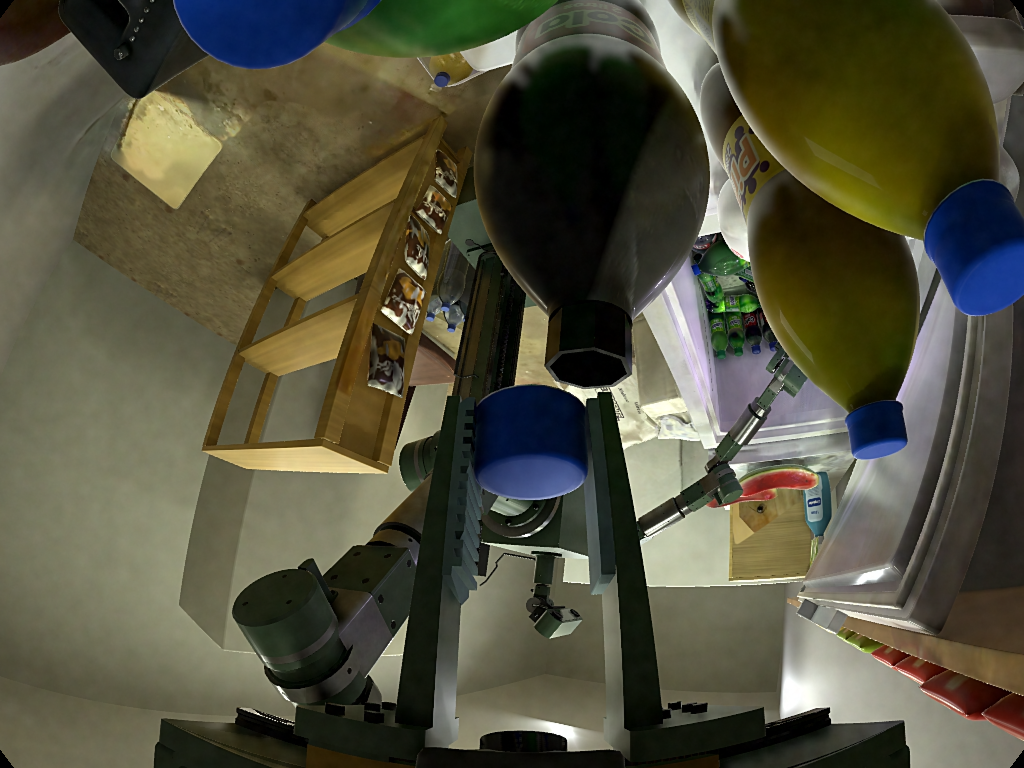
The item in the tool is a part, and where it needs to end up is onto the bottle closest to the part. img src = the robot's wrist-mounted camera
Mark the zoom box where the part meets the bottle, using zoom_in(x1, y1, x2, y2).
zoom_in(430, 270, 770, 610)
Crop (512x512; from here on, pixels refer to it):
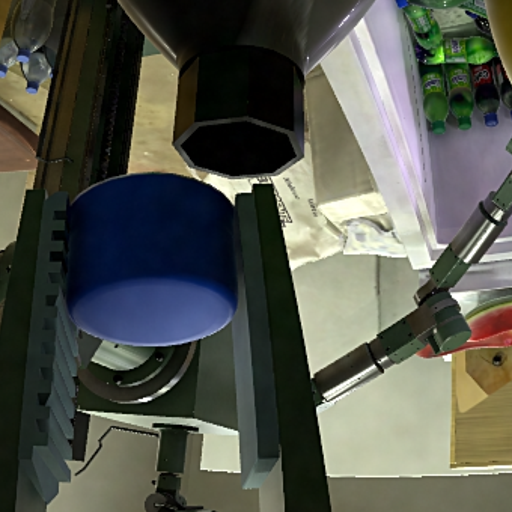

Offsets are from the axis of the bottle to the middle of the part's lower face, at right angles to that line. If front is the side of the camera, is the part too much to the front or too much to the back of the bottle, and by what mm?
Too much to the back, 2.3 mm.

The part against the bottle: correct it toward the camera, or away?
toward the camera

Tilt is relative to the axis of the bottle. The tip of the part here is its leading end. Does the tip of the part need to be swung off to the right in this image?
Yes.

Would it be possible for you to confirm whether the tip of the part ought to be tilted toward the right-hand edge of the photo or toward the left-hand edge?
It ought to be tilted toward the right-hand edge.

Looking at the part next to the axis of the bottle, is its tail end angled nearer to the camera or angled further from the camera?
nearer

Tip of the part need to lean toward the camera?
Yes

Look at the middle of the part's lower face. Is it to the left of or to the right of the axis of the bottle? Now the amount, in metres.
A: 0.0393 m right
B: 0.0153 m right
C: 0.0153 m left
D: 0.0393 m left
C

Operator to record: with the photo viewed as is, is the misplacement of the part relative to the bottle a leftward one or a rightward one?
Leftward
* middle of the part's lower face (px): (150, 225)
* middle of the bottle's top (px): (238, 151)
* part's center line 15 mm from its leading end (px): (151, 298)
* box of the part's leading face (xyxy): [64, 172, 236, 267]
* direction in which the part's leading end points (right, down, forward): [0.01, -0.79, 0.62]
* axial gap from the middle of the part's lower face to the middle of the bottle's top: 0.0155 m
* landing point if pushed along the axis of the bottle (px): (159, 150)
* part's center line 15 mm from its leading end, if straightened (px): (141, 304)
